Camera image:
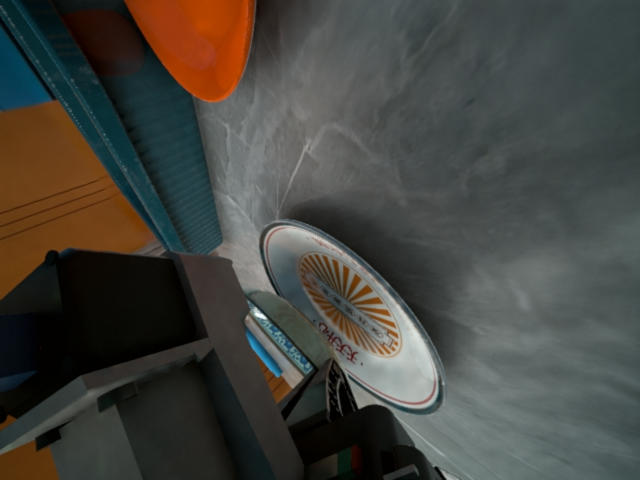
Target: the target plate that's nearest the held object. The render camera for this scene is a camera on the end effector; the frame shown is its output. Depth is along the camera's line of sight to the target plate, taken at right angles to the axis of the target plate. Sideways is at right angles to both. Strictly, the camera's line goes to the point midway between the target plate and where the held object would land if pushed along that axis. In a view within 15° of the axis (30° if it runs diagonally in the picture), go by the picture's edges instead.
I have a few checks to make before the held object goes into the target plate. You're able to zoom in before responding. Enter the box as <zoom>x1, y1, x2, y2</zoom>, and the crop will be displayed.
<zoom>220, 90, 580, 450</zoom>
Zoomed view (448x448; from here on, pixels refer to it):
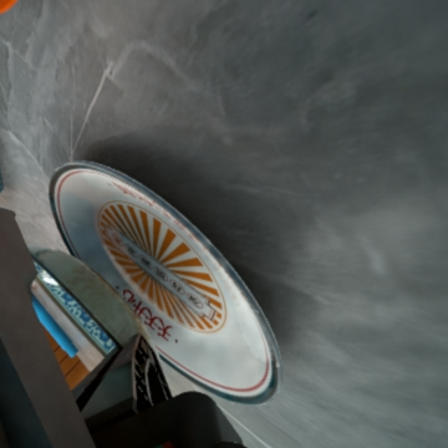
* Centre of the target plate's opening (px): (135, 285)
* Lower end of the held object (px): (107, 297)
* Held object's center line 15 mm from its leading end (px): (92, 313)
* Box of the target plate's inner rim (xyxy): [50, 166, 274, 401]
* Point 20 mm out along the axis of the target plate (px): (113, 308)
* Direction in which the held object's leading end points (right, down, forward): [0.67, -0.60, 0.45]
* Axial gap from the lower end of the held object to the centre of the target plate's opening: 9.6 mm
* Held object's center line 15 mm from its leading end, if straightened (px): (91, 312)
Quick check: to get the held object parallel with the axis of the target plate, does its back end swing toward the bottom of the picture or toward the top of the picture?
Up
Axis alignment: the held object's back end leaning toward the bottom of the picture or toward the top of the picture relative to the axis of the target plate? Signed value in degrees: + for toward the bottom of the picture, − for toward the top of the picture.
3
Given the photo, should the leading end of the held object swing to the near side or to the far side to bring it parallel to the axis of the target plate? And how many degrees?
5° to the far side
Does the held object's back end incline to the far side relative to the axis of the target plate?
Yes
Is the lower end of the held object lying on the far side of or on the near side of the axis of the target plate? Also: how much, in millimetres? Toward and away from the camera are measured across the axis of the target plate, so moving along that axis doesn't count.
Unclear from this view: probably between 28.0 mm to the far side and 38.0 mm to the far side. I'd look again from closer, or from another side.
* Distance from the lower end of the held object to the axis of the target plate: 33.9 mm
